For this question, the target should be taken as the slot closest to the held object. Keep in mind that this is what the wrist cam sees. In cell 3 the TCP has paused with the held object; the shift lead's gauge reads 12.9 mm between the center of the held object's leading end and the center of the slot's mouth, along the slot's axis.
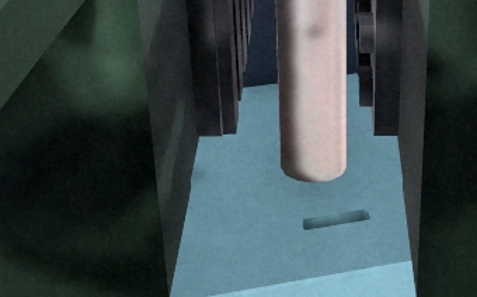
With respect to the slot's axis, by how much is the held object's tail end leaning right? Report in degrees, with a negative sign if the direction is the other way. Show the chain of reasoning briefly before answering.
Leading end at (313, 180)
30 mm back along its center line: (311, 24)
If it were straight, that would be at (311, 26)
The difference has a component of 0.5 px left
At about 6.13 px/mm, that's 0.5 / 6.13 = 0.1 mm
Its tail end leans asin(0.1 / 30) = 0° that way
Final answer: 0
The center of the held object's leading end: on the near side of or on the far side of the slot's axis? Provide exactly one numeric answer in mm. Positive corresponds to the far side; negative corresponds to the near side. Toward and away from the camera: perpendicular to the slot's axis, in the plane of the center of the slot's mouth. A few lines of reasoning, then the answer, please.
Leading end at (313, 180), slot at (335, 219)
Gap along the axis ≈ 12.9 mm
Pushed straight in, it lands at (314, 241)
Its miss has a component of 22.3 px to the near side
Scale that way ≈ 3.96 px/mm
Offset = 22.3 / 3.96 = 5.6 mm
Final answer: -5.6
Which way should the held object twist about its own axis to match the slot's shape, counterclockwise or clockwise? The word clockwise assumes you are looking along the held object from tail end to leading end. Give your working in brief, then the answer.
Across its leading end, its midline runs from (286, 180) to (341, 181)
Matched to the slot, that would run from (286, 185) to (340, 176)
So it's rolled about 14° clockwise
Final answer: Counterclockwise
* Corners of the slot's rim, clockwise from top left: (300, 219), (366, 208), (370, 219), (303, 230)
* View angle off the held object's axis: 53°
